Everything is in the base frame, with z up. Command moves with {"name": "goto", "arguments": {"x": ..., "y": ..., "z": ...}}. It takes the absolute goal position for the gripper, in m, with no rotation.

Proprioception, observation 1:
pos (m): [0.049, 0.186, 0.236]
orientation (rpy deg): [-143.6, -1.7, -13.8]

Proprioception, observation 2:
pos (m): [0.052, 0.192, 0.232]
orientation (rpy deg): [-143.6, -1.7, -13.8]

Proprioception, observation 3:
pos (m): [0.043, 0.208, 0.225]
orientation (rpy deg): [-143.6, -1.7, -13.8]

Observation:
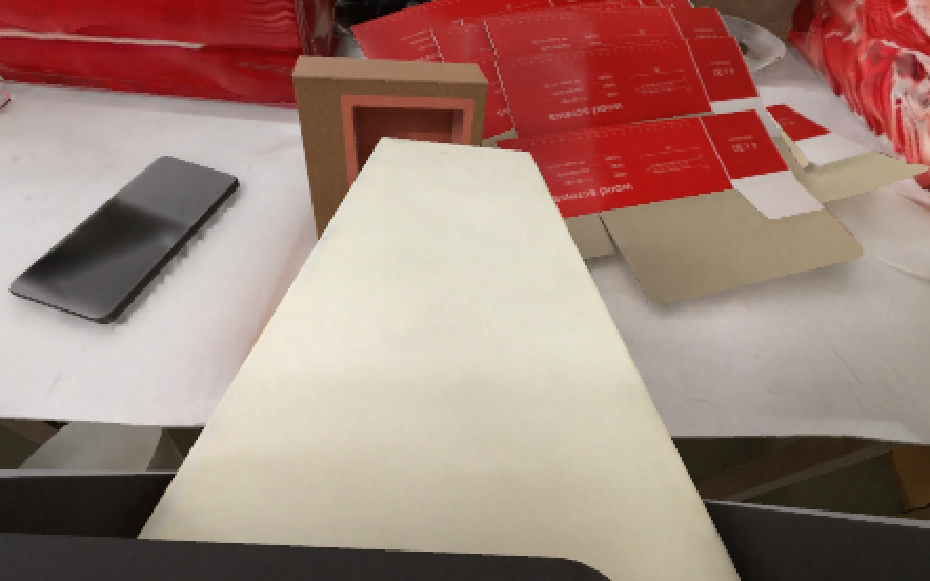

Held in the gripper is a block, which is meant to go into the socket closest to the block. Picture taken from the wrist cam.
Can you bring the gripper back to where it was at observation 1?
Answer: {"name": "goto", "arguments": {"x": 0.049, "y": 0.186, "z": 0.236}}
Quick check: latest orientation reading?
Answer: [-143.6, -1.7, -13.8]
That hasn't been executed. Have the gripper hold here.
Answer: {"name": "goto", "arguments": {"x": 0.043, "y": 0.208, "z": 0.225}}
